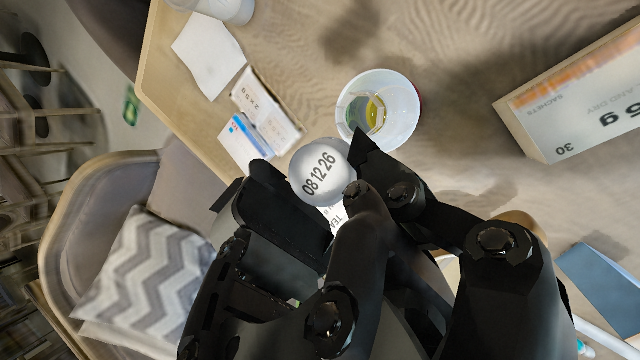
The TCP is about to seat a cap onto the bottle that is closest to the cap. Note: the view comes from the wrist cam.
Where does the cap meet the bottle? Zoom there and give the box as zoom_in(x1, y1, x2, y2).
zoom_in(210, 30, 440, 260)
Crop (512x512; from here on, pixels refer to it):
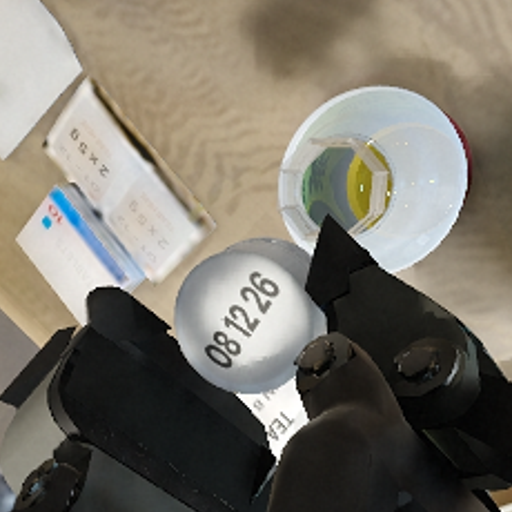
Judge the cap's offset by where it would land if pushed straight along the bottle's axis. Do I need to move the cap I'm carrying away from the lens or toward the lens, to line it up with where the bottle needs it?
I need to move it toward the lens.
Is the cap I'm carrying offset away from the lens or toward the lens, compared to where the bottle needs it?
It's offset away from the lens.
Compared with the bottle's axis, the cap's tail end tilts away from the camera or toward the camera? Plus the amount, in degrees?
toward, 3°
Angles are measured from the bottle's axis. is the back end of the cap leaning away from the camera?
no
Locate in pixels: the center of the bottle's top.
(325, 191)
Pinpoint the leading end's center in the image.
(267, 303)
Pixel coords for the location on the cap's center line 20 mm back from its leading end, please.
(239, 325)
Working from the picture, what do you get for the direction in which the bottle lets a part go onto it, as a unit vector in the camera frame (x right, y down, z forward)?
[0.39, -0.28, 0.88]
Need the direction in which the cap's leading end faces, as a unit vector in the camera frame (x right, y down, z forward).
[0.33, -0.27, 0.90]
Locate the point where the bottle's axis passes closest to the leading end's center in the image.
(307, 193)
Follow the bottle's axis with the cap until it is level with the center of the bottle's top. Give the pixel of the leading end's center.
(288, 290)
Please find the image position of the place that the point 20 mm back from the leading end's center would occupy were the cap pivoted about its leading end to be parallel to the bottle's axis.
(233, 325)
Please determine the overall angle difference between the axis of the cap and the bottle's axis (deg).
3°
